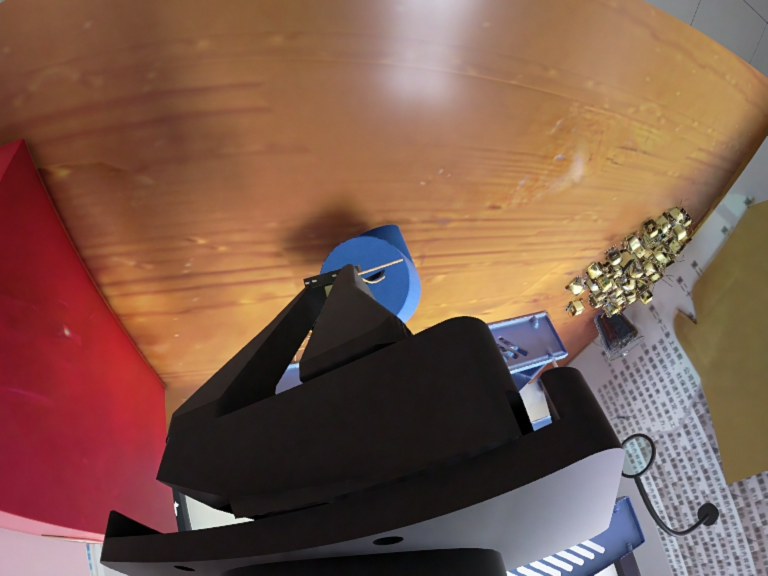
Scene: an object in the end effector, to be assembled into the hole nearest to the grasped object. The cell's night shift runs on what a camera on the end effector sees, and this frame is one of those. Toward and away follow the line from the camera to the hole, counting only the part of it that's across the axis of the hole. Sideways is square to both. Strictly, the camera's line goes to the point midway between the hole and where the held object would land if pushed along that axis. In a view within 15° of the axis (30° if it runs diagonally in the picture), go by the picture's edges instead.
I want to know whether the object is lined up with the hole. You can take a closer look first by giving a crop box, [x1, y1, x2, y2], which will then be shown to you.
[310, 240, 430, 360]
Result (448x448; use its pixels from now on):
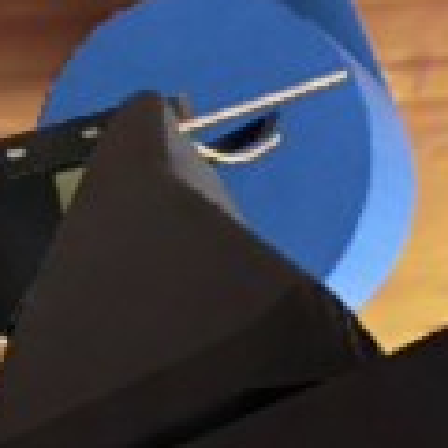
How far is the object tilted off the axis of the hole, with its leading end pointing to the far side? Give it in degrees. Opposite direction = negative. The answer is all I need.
+9.2
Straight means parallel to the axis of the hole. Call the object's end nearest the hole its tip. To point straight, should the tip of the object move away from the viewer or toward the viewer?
toward
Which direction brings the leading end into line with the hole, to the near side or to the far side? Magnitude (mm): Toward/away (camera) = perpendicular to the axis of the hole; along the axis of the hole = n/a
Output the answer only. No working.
Far side, 8.0 mm
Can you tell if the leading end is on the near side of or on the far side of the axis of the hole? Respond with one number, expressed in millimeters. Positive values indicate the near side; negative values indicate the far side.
+8.0
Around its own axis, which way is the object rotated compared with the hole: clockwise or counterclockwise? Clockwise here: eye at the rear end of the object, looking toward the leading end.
Clockwise
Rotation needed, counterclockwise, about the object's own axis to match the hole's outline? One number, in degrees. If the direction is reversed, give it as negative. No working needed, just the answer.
+12.1
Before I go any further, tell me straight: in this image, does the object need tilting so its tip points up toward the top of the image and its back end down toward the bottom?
No
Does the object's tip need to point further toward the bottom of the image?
Yes
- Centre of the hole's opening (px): (194, 161)
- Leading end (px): (194, 159)
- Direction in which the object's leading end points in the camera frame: [0.17, -0.09, 0.98]
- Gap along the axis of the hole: 22.6 mm
